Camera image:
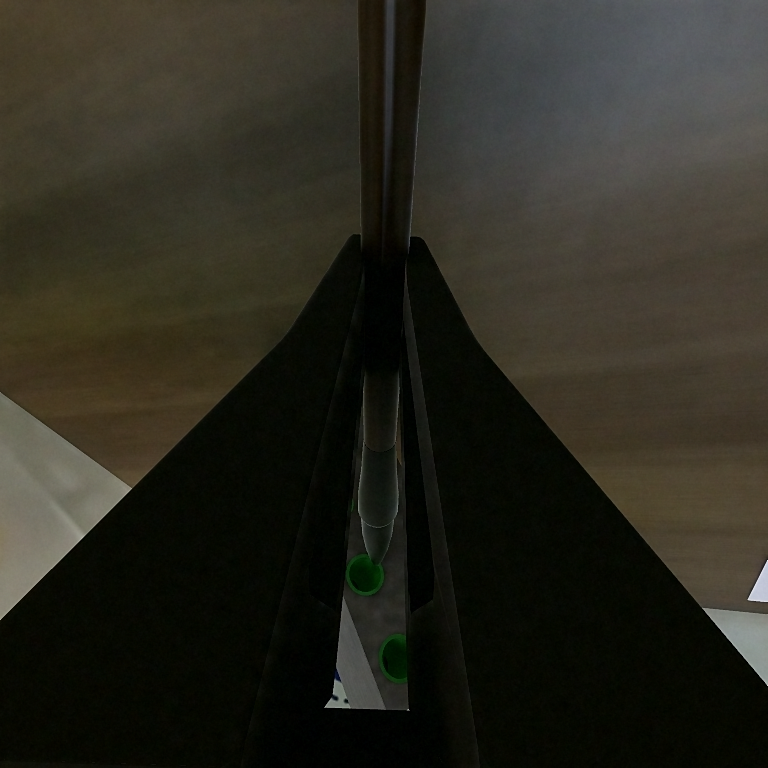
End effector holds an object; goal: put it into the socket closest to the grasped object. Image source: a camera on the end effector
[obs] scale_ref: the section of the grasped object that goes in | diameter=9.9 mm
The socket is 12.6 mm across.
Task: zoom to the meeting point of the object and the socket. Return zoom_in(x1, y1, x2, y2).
zoom_in(330, 520, 440, 630)
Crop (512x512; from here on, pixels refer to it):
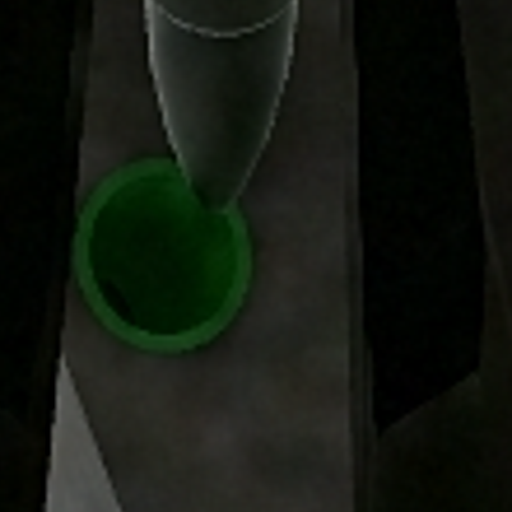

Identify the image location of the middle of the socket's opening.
(163, 252)

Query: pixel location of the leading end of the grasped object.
(216, 206)

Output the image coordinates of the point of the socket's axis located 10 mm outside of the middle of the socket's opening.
(198, 221)

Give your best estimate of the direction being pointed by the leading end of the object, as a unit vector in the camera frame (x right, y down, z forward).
[-0.02, 0.70, 0.71]

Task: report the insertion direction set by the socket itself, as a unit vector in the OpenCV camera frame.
[-0.31, 0.57, 0.76]

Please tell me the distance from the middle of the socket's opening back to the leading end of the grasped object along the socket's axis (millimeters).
16

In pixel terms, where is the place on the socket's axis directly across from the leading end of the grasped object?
(221, 201)

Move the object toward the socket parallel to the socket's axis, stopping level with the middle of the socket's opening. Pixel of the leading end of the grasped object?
(159, 257)

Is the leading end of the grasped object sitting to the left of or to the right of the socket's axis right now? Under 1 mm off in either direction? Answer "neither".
neither

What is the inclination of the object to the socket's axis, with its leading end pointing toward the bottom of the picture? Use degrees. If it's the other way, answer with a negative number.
8

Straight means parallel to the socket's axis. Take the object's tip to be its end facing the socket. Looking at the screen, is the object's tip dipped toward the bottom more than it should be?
Yes

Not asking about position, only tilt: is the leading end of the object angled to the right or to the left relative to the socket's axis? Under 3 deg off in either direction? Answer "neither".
right

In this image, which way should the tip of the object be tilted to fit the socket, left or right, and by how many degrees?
Left, 16 degrees
